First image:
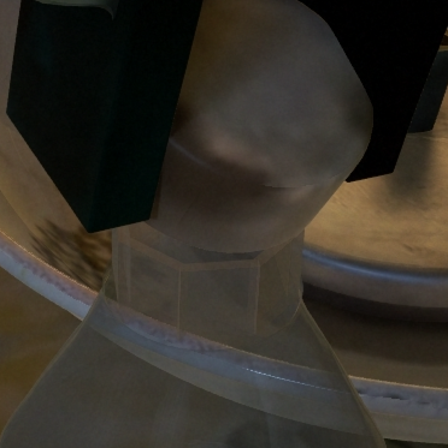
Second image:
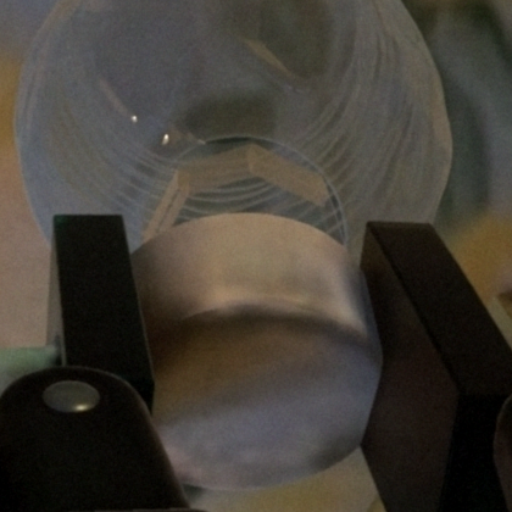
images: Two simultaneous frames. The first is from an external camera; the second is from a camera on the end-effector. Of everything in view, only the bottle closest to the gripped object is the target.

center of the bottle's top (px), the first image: (206,212)
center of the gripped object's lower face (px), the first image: (205,148)
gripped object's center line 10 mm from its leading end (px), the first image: (238,95)
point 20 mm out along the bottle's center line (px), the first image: (212,63)
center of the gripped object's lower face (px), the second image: (232,307)
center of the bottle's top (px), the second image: (246,262)
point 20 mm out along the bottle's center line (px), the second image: (254,317)
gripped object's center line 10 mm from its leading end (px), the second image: (242,376)
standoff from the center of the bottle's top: 11 mm
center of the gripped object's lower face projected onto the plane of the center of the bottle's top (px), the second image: (229,279)
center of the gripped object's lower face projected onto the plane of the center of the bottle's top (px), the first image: (202,225)
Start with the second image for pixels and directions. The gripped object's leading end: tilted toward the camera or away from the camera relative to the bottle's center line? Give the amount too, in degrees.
27° toward
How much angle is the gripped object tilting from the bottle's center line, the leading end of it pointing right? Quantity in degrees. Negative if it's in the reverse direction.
-1
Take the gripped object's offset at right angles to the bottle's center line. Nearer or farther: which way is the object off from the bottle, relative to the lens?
Farther
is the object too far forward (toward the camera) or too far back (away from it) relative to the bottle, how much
too far back, 2 mm
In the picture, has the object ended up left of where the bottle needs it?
Yes
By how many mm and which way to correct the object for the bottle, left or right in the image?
2 mm right
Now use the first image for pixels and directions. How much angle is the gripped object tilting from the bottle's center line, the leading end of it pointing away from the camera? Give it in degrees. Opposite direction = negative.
19
